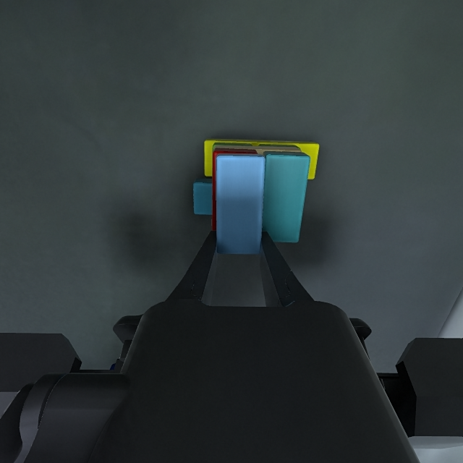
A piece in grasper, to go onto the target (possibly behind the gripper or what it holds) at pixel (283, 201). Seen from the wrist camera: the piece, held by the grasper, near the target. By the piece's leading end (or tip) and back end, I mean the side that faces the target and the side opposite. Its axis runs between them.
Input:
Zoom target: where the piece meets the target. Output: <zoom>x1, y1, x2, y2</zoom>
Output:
<zoom>130, 110, 340, 320</zoom>
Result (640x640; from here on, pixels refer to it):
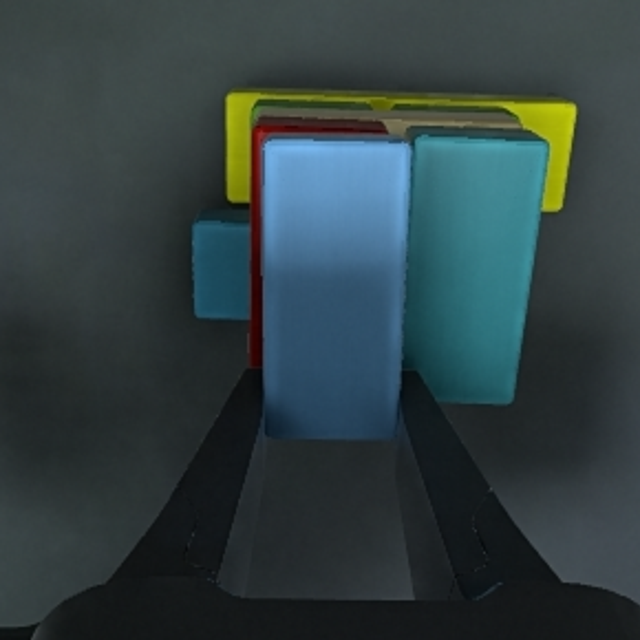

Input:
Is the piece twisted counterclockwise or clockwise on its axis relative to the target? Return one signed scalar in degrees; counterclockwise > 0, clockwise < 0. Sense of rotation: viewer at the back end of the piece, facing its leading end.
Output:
1.4

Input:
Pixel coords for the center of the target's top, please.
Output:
[466, 280]

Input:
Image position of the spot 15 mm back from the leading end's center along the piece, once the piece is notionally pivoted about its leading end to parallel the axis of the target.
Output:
[333, 304]

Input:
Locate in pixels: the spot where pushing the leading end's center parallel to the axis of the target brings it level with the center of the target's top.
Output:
[331, 275]

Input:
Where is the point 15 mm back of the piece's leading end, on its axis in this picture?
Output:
[333, 298]

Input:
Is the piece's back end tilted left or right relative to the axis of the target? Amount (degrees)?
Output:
Right, 1.5°

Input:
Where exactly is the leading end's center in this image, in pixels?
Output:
[331, 279]

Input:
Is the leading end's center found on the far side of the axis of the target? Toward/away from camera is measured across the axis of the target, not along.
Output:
No

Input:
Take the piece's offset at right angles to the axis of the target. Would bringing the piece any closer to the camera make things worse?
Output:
Yes

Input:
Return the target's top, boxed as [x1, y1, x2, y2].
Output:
[390, 134, 554, 408]

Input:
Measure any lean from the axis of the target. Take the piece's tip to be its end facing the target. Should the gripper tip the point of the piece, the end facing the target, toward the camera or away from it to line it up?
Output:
Toward the camera
